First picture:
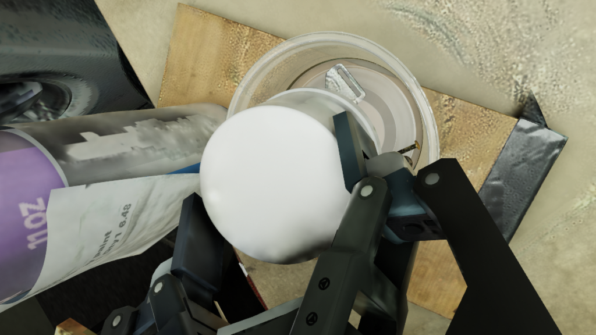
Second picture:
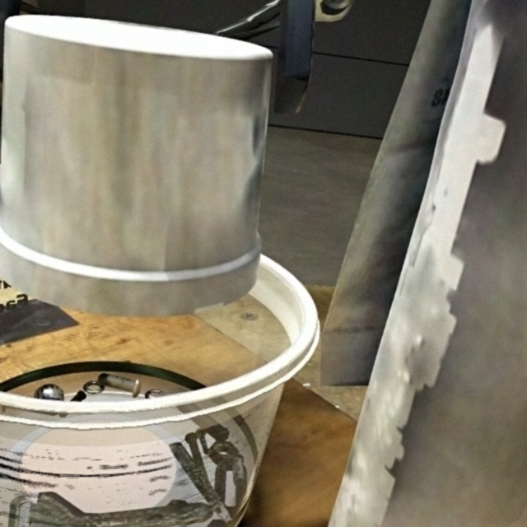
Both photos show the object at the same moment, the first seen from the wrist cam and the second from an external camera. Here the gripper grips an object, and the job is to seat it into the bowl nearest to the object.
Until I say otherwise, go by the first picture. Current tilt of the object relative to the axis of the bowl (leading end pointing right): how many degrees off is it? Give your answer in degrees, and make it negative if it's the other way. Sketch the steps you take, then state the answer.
Leading end at (311, 156)
50 mm back along its center line: (279, 183)
If it were straight, that would be at (277, 179)
The difference has a component of 2.1 px right
At about 2.34 px/mm, that's 2.1 / 2.34 = 0.9 mm
Its tail end leans asin(0.9 / 50) = 1° that way, so its leading end points left
Final answer: -1
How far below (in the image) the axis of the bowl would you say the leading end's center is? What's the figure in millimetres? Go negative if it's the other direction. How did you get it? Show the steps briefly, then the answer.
Leading end at (311, 156), bowl at (323, 148)
Gap along the axis ≈ 9.1 mm
Pushed straight in, it lands at (316, 153)
Its miss has a component of 6.0 px down in the image
Scale that way ≈ 1.88 px/mm
Offset = 6.0 / 1.88 = 3.2 mm
Final answer: 3.2
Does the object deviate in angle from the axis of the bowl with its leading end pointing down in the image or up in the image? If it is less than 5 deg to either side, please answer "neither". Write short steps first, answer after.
Leading end at (311, 156)
50 mm back along its center line: (279, 183)
If it were straight, that would be at (277, 179)
The difference has a component of 3.9 px down in the image
At about 2.41 px/mm, that's 3.9 / 2.41 = 1.6 mm
Its tail end leans asin(1.6 / 50) = 2° that way, so its leading end points up in the image
Final answer: neither
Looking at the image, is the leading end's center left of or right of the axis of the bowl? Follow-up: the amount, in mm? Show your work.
Leading end at (311, 156), bowl at (323, 148)
Gap along the axis ≈ 9.1 mm
Pushed straight in, it lands at (316, 153)
Its miss has a component of 6.9 px left
Scale that way ≈ 1.85 px/mm
Offset = 6.9 / 1.85 = 3.7 mm
Final answer: left, 3.7 mm
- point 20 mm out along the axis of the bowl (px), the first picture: (313, 154)
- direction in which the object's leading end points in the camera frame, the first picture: [0.28, -0.23, 0.93]
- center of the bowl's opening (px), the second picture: (110, 288)
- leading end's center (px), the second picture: (130, 259)
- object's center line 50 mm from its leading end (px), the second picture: (143, 72)
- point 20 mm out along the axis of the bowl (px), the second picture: (113, 221)
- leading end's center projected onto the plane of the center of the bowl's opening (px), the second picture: (128, 288)
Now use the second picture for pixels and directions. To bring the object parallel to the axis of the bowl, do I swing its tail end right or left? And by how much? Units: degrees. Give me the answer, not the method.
0 deg
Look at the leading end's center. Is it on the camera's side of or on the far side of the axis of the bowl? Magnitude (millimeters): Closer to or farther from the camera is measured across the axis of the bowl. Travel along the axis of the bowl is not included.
far side, 0.4 mm
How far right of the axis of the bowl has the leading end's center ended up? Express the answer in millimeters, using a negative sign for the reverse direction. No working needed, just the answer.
4.9
